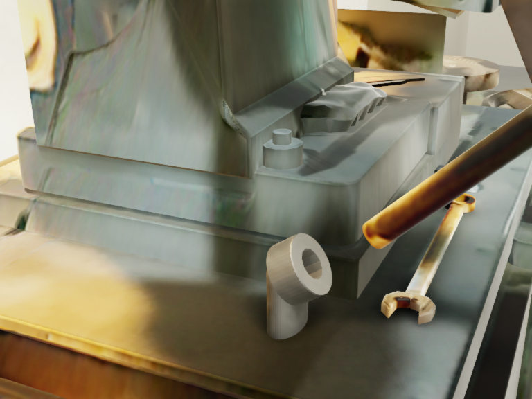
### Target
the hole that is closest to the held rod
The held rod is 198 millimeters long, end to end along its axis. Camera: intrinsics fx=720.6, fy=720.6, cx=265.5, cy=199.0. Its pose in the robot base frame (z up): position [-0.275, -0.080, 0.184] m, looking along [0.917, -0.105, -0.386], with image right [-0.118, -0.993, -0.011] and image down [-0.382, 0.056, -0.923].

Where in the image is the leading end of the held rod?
[372, 235]
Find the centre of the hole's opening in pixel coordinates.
[312, 263]
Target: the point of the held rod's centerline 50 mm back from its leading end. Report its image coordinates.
[468, 170]
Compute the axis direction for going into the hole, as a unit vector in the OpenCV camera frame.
[-0.75, 0.39, 0.53]
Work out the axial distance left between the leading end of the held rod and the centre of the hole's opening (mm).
33 mm
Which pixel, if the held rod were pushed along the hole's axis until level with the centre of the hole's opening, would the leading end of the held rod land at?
[311, 263]
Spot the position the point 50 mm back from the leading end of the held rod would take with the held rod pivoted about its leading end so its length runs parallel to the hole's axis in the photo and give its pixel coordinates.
[480, 188]
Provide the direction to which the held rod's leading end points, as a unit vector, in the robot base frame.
[0.37, 0.62, -0.69]
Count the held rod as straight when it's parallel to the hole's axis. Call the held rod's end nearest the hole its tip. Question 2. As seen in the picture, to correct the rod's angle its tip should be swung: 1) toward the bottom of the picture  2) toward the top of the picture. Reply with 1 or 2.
2
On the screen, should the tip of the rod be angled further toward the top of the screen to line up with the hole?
Yes
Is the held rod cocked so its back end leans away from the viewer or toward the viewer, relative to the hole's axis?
Toward
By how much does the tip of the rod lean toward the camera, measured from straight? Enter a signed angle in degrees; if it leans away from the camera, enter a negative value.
-2°
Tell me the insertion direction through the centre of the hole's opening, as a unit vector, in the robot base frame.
[0.43, 0.71, -0.56]
